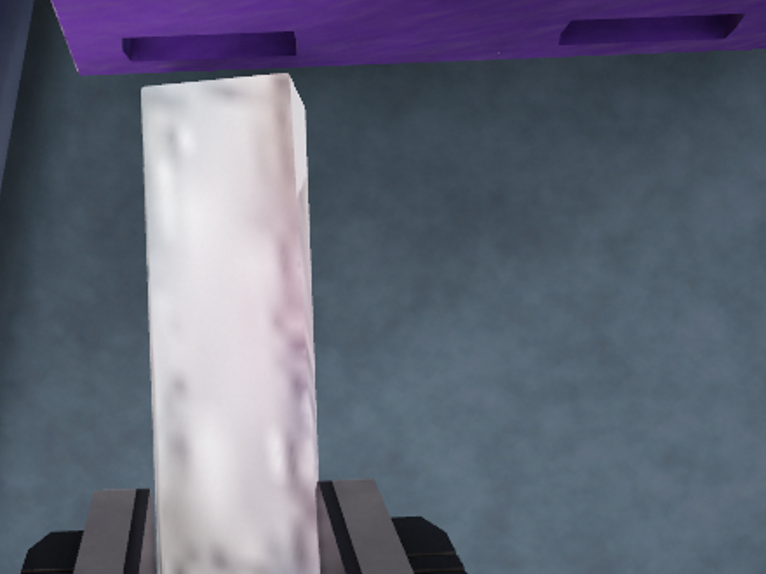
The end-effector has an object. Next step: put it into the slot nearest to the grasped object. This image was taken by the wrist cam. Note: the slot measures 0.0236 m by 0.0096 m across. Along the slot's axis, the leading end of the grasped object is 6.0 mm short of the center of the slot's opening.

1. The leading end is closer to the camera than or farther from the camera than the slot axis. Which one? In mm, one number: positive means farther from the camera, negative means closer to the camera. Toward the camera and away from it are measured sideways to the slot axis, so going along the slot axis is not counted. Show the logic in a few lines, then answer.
Leading end at [221, 87], slot at [210, 46]
Gap along the axis ≈ 6.0 mm
Pushed straight in, it lands at [219, 44]
Its miss has a component of 2.5 px closer to the camera
Scale that way ≈ 2.56 px/mm
Offset = 2.5 / 2.56 = 1.0 mm
Answer: -1.0
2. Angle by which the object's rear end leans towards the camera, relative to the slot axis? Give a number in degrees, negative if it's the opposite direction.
1
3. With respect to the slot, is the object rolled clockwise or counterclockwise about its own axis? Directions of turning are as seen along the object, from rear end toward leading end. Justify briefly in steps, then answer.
Across its leading end, its midline runs from [147, 93] to [296, 81]
Matched to the slot, that would run from [146, 90] to [296, 84]
So it's rolled about 8° counterclockwise
Answer: Counterclockwise
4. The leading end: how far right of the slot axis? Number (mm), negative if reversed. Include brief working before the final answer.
Leading end at [221, 87], slot at [210, 46]
Gap along the axis ≈ 6.0 mm
Pushed straight in, it lands at [219, 44]
Its miss has a component of 9.4 px right
Scale that way ≈ 7.45 px/mm
Offset = 9.4 / 7.45 = 1.3 mm
Answer: 1.3
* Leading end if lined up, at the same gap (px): [211, 89]
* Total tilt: 1°
